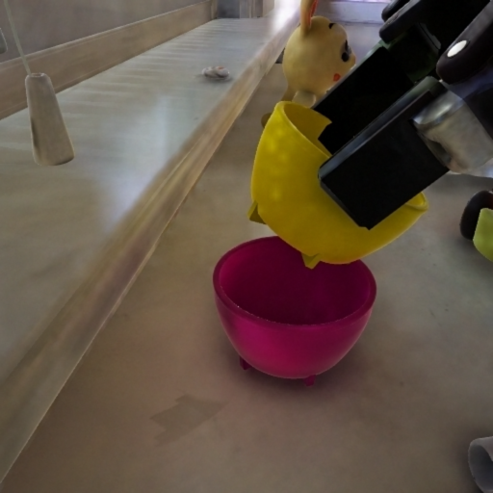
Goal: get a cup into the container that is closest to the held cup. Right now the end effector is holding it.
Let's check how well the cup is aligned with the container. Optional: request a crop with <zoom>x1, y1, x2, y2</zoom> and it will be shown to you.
<zoom>180, 150, 450, 420</zoom>
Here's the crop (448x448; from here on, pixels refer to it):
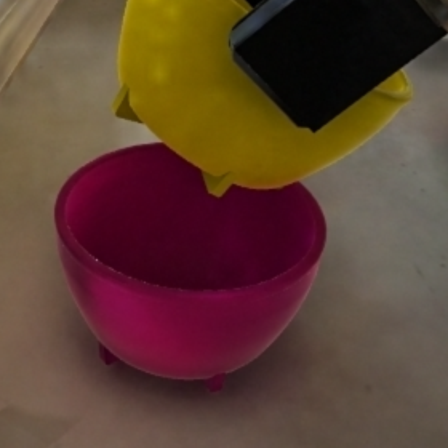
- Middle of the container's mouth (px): (189, 207)
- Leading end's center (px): (193, 134)
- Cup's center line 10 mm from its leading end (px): (219, 98)
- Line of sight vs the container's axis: 56 degrees
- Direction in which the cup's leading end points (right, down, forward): [-0.50, 0.74, 0.45]
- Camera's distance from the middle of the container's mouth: 17.3 cm
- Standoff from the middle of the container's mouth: 15 mm
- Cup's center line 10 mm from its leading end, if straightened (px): (197, 92)
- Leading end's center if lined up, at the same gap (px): (194, 149)
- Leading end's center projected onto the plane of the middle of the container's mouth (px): (188, 192)
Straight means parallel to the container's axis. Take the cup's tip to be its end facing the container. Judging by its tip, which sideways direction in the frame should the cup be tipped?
Right
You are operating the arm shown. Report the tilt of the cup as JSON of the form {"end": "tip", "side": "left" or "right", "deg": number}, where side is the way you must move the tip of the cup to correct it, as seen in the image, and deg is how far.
{"end": "tip", "side": "right", "deg": 28}
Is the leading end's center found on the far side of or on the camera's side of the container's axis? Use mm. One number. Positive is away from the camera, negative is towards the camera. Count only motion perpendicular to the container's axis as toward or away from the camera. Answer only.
6
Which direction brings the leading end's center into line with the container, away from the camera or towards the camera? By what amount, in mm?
6 mm towards
